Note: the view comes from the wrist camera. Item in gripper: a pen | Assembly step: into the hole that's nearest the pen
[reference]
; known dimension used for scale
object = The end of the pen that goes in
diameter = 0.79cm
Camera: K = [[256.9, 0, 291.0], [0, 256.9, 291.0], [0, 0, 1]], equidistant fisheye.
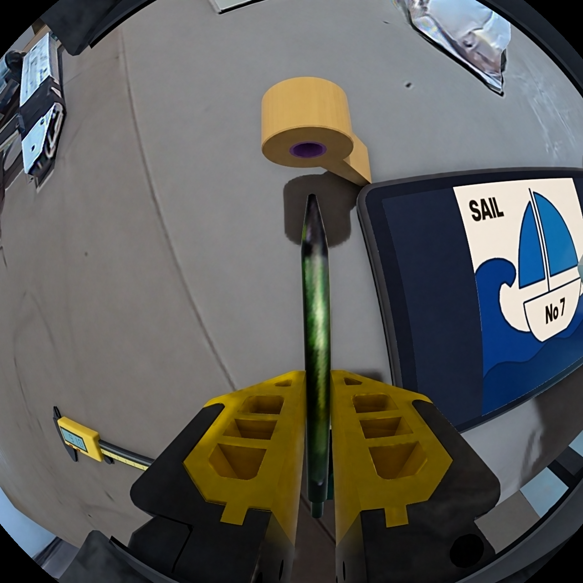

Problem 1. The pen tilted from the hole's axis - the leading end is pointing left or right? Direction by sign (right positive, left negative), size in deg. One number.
-0.2
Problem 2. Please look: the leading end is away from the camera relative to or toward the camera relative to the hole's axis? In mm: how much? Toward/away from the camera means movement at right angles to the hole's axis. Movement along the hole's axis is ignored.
toward, 3 mm
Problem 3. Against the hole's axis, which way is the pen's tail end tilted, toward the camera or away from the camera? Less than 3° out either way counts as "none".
none
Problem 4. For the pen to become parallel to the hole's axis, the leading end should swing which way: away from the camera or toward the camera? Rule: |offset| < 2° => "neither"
neither
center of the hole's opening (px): (308, 150)
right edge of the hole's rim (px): (323, 149)
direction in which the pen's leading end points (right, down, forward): [-0.04, -1.00, -0.06]
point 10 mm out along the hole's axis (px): (309, 173)
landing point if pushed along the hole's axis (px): (308, 146)
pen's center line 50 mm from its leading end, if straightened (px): (317, 334)
